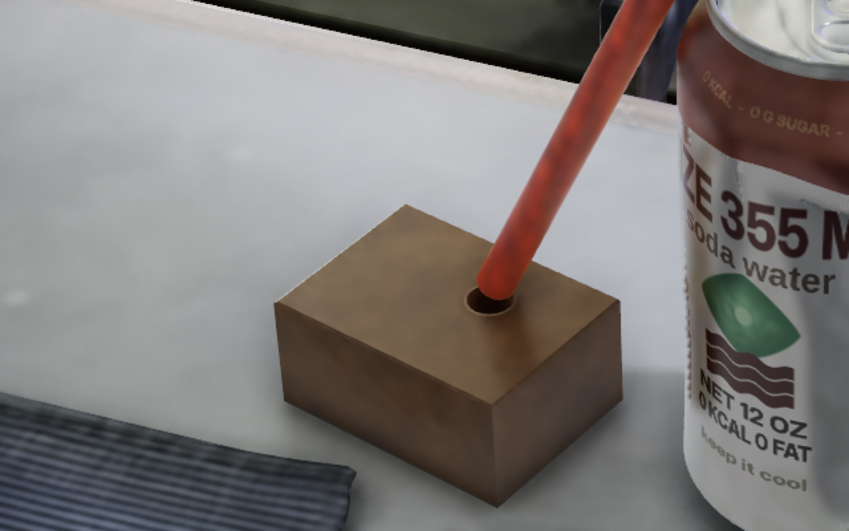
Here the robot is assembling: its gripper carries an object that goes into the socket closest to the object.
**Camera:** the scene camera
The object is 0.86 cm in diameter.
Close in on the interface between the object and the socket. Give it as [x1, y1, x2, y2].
[390, 170, 560, 340]
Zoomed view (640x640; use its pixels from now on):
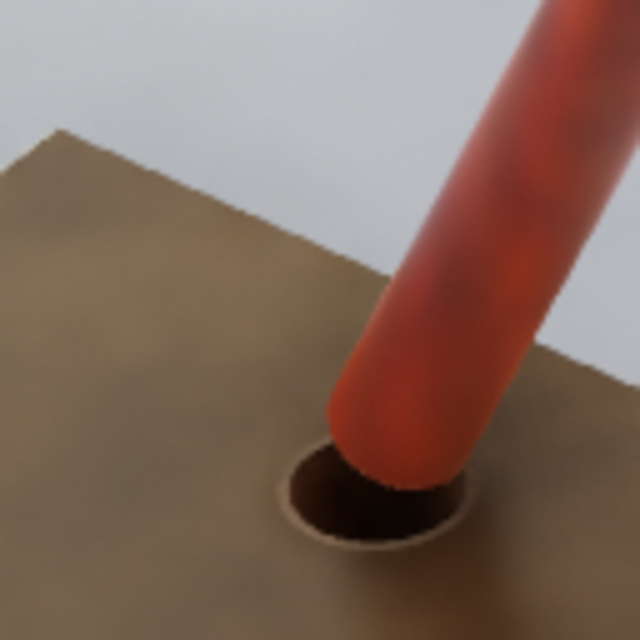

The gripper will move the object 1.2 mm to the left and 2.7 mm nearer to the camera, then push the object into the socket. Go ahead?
Not yet. Tilt the object's top 21.0 degrees to the left and 13.8 degrees further from the camera, pivoting on its leading end. Then make that move, and push it straight in.

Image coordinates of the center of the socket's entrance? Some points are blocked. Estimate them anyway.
(377,487)

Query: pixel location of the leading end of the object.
(395,432)

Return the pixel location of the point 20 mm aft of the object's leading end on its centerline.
(512,216)

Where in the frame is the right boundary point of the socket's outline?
(467,482)

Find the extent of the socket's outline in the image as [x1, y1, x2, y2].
[289, 432, 466, 542]

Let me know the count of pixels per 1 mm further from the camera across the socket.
10.9

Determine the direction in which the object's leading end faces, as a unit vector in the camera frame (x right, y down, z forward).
[-0.31, 0.60, 0.74]

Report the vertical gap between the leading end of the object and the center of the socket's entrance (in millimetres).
1.7 mm

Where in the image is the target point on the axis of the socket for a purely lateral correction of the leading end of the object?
(376,463)

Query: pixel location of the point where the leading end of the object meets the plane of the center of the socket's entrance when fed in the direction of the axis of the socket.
(396,457)
